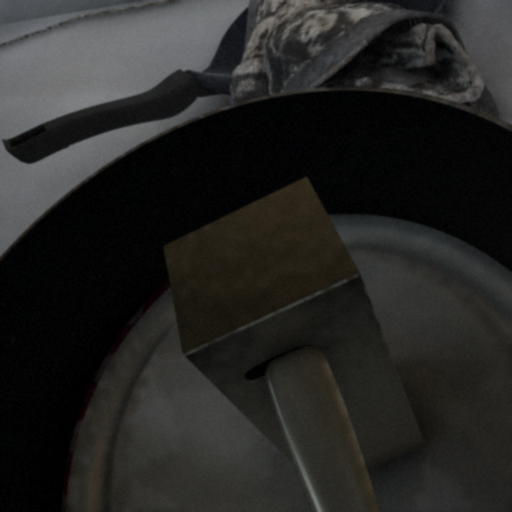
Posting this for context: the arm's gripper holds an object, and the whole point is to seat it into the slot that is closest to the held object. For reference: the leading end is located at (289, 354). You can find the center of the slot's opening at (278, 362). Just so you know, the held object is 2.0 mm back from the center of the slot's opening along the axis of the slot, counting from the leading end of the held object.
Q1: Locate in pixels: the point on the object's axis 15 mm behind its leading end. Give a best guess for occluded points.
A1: (312, 416)

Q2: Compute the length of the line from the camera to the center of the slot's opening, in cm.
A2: 12.5 cm

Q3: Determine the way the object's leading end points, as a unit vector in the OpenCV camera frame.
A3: [-0.28, -0.76, 0.59]

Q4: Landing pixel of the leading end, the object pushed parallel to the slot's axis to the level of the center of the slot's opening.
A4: (287, 347)

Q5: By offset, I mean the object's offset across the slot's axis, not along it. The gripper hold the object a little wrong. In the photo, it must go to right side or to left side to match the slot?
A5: Left side

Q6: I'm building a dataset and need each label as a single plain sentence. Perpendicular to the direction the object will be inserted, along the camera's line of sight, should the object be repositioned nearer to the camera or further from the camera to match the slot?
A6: It should be repositioned further from the camera.

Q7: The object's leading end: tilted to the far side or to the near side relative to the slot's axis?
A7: near side

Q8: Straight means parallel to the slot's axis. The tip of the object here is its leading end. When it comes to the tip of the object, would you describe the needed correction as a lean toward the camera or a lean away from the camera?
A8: Away
